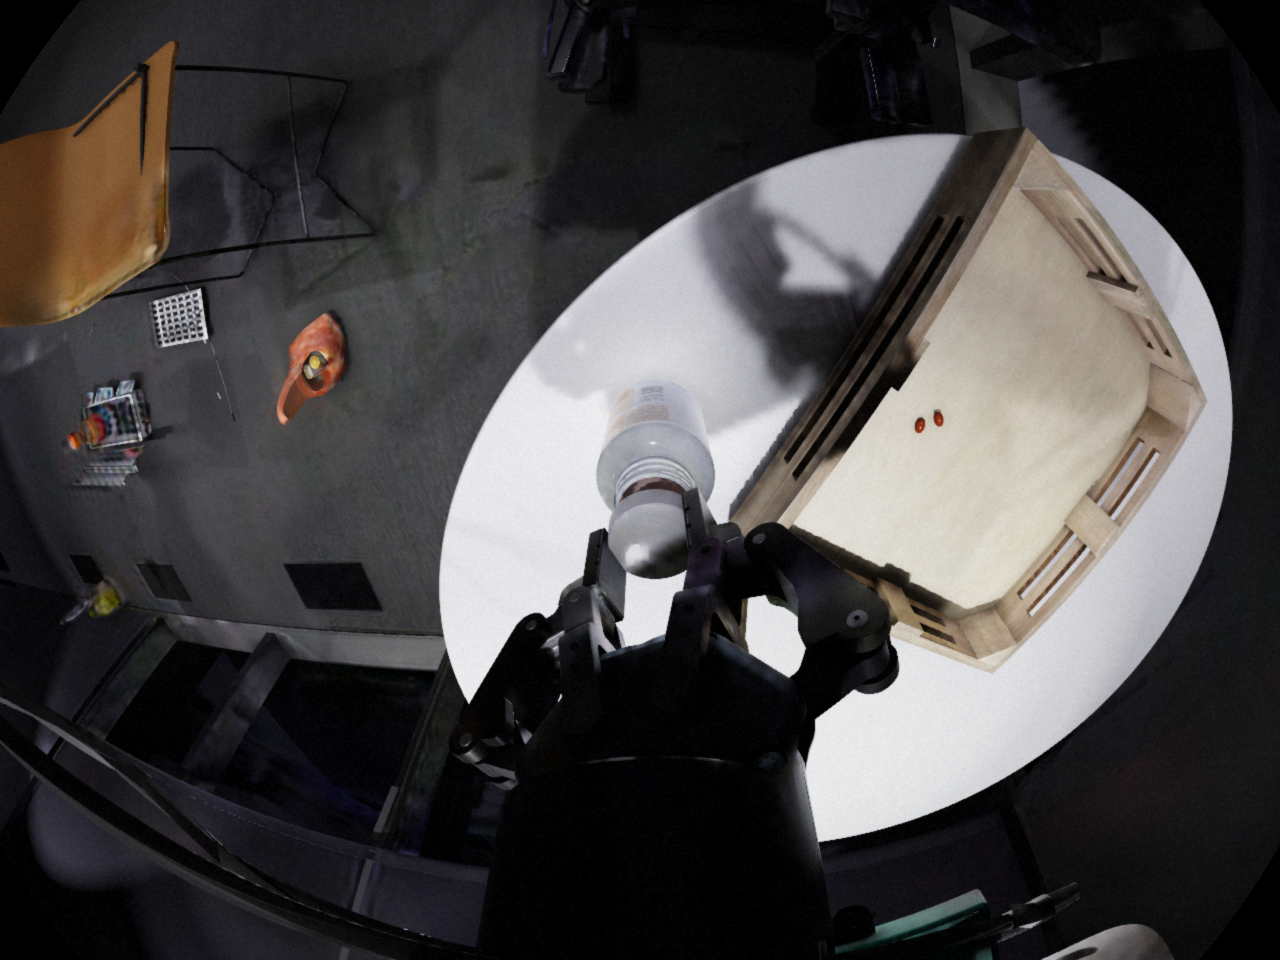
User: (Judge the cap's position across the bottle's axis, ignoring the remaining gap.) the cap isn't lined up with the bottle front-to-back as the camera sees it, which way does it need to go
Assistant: forward, toward the camera

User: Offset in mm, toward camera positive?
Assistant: -7.5 mm
